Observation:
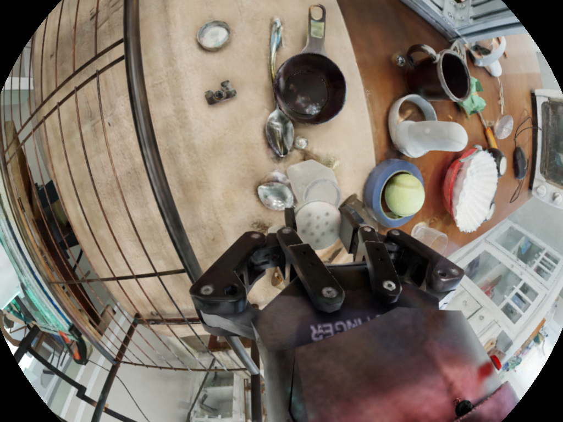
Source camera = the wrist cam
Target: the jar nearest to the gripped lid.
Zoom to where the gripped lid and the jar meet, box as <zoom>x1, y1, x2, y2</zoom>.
<zoom>250, 140, 360, 250</zoom>
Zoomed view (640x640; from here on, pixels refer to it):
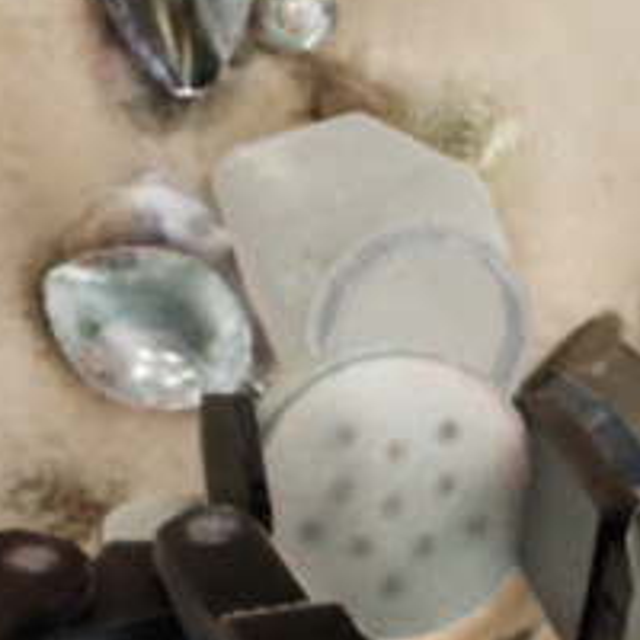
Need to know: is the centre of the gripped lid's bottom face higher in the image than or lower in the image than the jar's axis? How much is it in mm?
Lower, 12.2 mm
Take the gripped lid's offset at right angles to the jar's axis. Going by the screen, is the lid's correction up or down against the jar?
The correction is up on the screen.
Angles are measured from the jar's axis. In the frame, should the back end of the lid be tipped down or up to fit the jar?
down
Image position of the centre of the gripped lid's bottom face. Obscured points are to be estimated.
x=371, y=476
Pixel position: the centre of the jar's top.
x=433, y=343
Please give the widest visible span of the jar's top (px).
216 px
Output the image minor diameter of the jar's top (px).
195 px
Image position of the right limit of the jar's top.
x=535, y=341
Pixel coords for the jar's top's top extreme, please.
x=440, y=235
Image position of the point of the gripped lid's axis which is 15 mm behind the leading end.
x=393, y=500
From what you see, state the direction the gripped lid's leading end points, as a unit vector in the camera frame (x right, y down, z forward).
[-0.04, -0.16, 0.99]
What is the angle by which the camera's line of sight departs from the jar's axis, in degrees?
25 deg
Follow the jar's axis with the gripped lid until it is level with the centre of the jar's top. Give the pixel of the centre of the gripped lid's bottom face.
x=338, y=416
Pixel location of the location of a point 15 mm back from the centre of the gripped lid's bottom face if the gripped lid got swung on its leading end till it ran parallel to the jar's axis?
x=397, y=522
